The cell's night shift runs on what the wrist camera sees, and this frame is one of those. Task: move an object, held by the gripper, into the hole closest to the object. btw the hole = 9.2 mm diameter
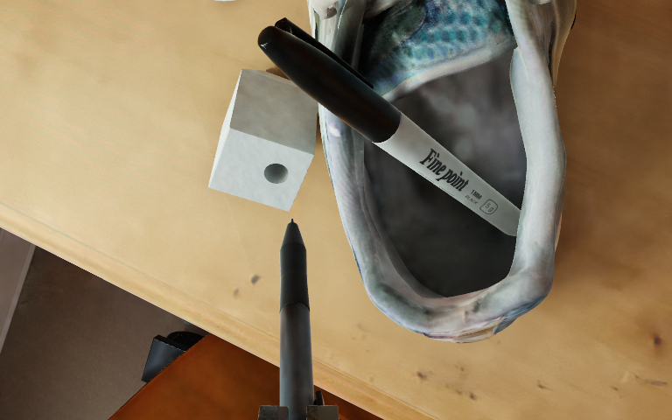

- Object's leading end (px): (292, 218)

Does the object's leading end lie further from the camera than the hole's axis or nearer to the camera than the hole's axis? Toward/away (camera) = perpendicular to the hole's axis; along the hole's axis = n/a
Further

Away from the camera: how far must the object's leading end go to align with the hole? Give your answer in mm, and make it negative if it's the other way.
-5.3
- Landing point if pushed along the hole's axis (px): (294, 187)
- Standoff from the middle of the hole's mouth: 18.6 mm
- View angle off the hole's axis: 36 deg

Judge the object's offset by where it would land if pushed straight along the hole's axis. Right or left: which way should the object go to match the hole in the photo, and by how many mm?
Left, 7.3 mm
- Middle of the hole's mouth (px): (276, 173)
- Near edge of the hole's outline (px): (277, 163)
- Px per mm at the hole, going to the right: 2.7

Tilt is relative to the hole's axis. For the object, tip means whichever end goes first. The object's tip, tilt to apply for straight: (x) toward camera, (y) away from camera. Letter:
x

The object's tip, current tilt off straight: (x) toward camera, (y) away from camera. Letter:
y

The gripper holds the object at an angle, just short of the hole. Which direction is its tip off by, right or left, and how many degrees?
Left, 4 degrees
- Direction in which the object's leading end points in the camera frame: [-0.08, -0.54, 0.84]
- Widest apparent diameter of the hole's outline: 25 px
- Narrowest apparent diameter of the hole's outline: 20 px
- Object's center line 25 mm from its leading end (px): (294, 261)
